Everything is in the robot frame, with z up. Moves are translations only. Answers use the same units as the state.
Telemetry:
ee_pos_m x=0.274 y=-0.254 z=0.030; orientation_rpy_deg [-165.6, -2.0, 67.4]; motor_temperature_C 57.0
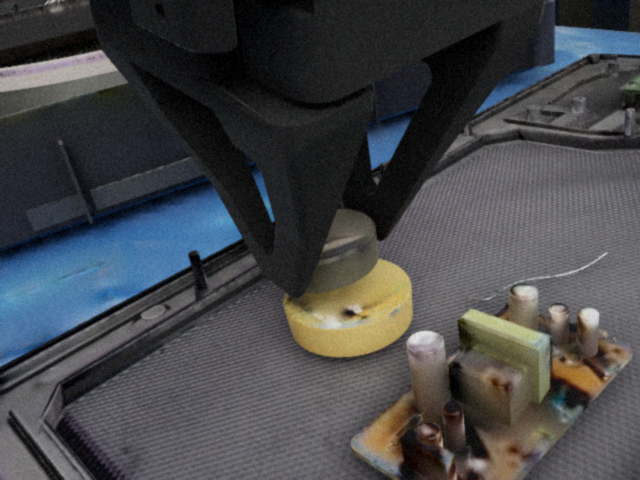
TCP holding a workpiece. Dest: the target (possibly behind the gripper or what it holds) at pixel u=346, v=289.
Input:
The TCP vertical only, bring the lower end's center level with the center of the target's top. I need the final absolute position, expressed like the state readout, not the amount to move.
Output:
x=0.274 y=-0.254 z=0.021
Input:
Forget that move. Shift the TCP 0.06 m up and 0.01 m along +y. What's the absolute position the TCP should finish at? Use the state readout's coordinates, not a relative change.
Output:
x=0.274 y=-0.244 z=0.090
